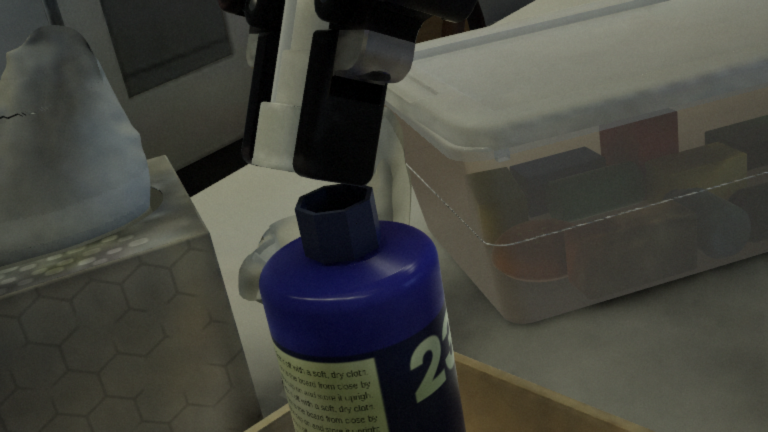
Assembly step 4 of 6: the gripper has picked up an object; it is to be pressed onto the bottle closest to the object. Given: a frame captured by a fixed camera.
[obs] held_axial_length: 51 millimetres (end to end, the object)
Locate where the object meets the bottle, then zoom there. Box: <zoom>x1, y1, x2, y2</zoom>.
<zoom>90, 10, 420, 340</zoom>
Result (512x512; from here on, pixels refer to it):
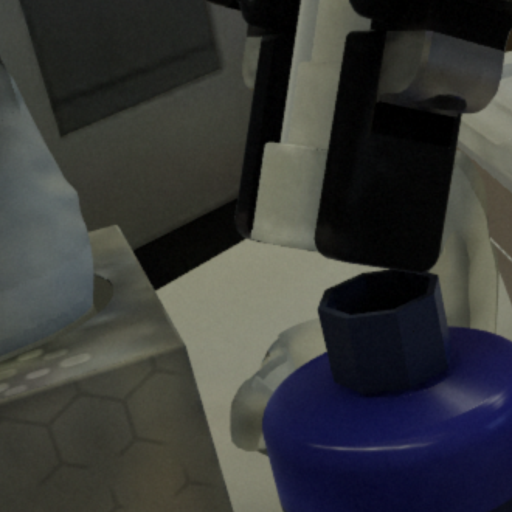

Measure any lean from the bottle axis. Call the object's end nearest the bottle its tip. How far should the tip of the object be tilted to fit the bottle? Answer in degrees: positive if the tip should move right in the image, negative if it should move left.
+21°

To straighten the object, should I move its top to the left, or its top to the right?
Top to the left

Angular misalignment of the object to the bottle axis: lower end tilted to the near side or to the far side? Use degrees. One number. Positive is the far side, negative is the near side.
-16

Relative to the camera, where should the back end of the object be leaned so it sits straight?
Toward the camera

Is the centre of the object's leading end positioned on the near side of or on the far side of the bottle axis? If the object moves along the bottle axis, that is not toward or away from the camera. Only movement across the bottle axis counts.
Far side

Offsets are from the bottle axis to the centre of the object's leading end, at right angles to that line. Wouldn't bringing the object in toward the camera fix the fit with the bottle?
Yes
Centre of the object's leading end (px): [328, 250]
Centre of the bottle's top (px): [378, 291]
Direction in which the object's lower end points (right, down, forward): [-0.15, 0.98, 0.09]
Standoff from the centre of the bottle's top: 7 mm
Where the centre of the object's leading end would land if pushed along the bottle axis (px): [336, 284]
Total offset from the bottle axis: 10 mm
